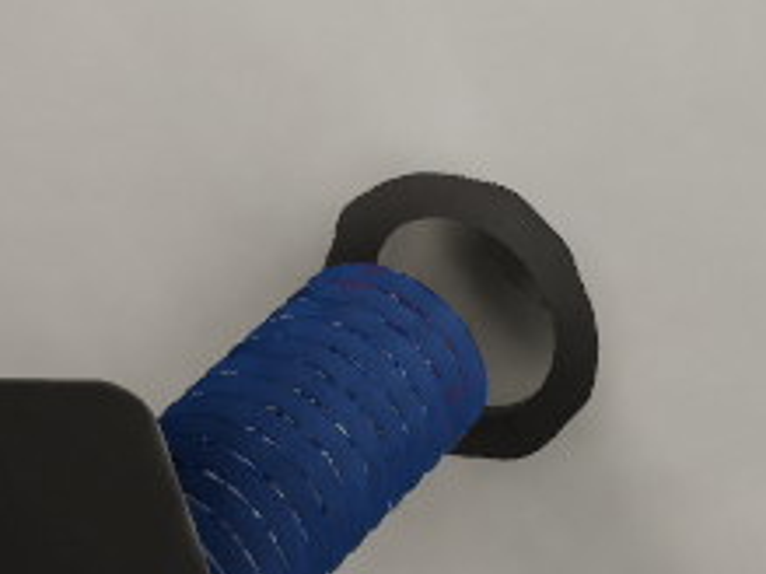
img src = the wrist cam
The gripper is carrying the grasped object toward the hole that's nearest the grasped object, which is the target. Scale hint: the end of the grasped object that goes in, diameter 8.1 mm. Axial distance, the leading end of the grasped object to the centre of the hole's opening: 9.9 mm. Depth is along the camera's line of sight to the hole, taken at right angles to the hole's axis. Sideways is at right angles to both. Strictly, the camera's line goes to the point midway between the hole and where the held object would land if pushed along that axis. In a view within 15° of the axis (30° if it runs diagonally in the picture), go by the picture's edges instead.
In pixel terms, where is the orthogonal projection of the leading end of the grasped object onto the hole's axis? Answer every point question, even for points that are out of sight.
(334, 426)
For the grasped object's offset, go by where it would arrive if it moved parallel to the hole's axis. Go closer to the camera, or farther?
Farther.
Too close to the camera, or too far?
Too close.
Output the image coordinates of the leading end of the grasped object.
(392, 353)
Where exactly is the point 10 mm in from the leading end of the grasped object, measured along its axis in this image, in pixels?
(236, 500)
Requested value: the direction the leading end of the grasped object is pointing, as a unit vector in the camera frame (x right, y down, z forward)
[0.52, -0.45, 0.72]
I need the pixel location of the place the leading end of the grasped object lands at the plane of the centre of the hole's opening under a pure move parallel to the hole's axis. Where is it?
(513, 247)
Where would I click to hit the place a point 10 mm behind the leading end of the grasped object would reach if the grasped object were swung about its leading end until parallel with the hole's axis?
(249, 477)
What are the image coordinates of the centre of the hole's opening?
(456, 318)
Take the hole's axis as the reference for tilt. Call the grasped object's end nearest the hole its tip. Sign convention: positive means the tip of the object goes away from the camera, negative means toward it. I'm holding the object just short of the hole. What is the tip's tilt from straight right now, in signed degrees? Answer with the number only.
-7
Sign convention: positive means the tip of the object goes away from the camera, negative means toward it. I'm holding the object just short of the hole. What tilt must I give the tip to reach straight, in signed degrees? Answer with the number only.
7
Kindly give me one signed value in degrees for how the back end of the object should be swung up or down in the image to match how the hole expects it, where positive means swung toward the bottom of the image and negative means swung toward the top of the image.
-2°
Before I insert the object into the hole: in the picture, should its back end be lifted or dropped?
Lifted
